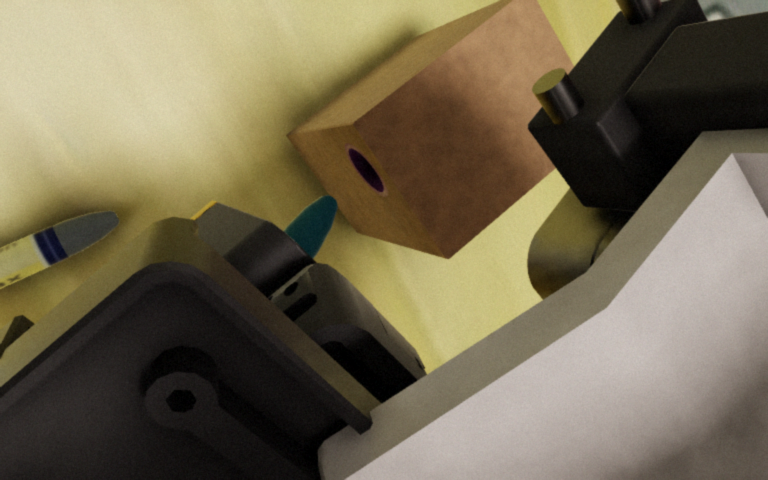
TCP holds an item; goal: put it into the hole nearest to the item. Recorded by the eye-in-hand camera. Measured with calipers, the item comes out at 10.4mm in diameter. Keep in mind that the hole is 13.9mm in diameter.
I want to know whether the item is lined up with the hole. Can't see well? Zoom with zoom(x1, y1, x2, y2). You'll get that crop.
zoom(260, 110, 400, 250)
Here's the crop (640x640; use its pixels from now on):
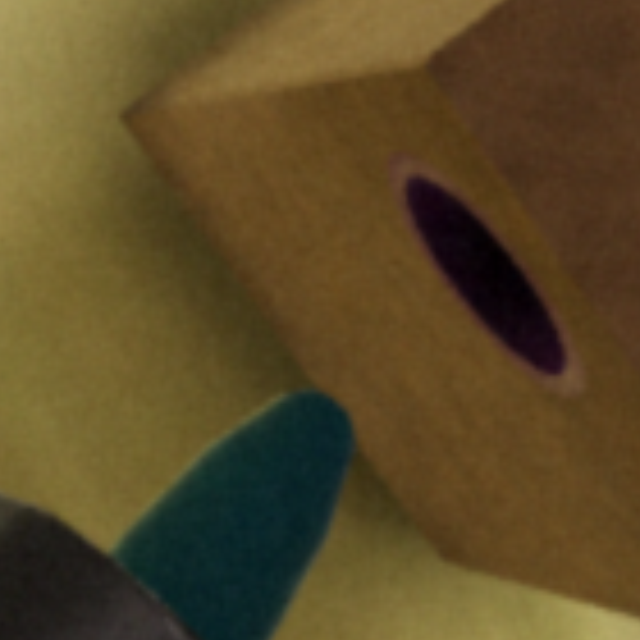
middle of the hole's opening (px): (484, 276)
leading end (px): (327, 408)
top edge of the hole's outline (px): (407, 177)
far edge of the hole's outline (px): (460, 295)
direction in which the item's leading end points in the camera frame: [0.52, -0.77, 0.38]
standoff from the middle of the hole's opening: 11.8 mm
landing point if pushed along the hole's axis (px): (488, 281)
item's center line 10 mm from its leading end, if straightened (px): (187, 519)
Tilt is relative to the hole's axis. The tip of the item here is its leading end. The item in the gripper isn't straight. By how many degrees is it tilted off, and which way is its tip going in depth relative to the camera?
13°, tip away from the camera
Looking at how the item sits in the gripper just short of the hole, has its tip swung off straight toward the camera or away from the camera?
Its tip has swung 13° away from the camera.
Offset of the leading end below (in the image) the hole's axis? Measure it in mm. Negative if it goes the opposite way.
+0.4
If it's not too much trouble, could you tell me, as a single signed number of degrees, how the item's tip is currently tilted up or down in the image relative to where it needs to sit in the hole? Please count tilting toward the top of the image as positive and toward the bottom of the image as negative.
+14°
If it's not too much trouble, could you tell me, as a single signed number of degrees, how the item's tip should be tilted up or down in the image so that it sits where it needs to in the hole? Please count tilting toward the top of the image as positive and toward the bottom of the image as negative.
-14°
